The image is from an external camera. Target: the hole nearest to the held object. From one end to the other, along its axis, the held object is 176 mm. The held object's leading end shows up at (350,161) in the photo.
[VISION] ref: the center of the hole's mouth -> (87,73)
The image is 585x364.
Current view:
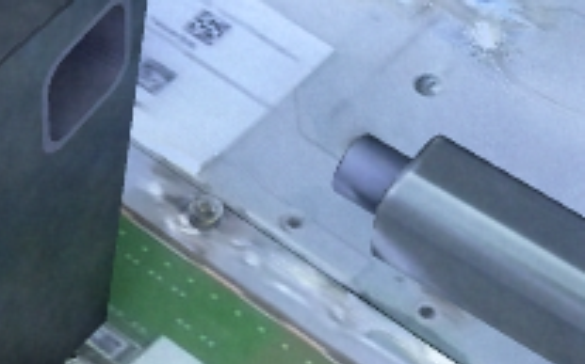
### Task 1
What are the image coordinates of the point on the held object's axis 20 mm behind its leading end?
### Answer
(467,230)

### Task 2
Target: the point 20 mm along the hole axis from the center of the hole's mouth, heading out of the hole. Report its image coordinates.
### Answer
(198,135)

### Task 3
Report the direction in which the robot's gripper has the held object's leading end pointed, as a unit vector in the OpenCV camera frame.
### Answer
[-0.77, -0.52, 0.37]

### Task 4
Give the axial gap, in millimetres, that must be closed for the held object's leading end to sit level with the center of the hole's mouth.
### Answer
39.7 mm

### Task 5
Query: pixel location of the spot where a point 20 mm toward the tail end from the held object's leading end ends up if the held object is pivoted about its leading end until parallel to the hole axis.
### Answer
(468,226)

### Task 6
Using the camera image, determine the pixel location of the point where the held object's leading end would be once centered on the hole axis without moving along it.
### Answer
(312,198)

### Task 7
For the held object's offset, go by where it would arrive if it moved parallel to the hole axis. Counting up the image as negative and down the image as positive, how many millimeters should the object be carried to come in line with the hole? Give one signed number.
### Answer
+7.1 mm

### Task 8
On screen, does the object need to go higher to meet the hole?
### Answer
No

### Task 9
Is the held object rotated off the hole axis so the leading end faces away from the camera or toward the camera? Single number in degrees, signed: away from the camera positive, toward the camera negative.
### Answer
-1

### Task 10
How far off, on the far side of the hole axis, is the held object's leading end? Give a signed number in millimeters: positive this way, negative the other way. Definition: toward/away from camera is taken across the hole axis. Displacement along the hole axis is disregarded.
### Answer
6.8

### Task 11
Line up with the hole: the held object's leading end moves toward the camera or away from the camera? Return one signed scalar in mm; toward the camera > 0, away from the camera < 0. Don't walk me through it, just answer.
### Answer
6.8

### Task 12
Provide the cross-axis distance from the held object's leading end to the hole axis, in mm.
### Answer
9.8
